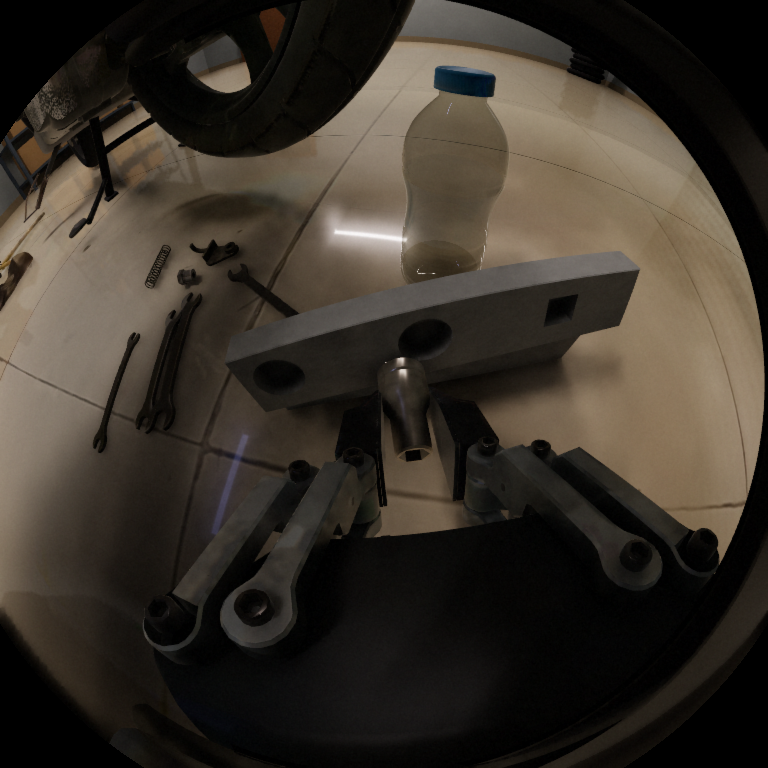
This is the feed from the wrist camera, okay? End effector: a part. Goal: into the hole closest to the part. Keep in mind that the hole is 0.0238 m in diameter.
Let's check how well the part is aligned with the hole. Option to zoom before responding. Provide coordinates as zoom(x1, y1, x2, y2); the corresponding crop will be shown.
zoom(300, 250, 540, 490)
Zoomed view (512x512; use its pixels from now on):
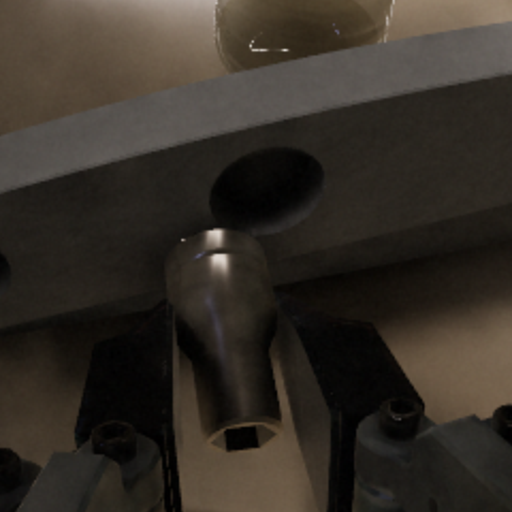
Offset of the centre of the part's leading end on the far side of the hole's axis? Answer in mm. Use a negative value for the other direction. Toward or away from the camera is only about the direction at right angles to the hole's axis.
+12.0
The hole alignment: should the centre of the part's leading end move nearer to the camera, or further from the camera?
nearer
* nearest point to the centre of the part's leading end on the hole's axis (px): (269, 198)
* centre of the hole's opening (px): (268, 193)
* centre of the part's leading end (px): (213, 256)
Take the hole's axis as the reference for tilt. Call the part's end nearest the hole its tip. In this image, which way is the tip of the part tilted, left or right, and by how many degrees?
Right, 3.4 degrees
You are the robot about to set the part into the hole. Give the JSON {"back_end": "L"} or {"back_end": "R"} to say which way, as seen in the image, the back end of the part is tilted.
{"back_end": "L"}
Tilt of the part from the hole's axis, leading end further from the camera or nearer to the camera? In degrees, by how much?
1.1 degrees nearer
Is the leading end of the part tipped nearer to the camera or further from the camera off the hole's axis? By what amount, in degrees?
1.1 degrees nearer
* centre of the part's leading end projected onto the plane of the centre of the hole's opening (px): (212, 251)
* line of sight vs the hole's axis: 45.7 degrees
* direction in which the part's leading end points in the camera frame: [-0.10, -0.79, 0.60]
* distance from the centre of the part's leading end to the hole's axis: 18.8 mm
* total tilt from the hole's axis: 3.6 degrees
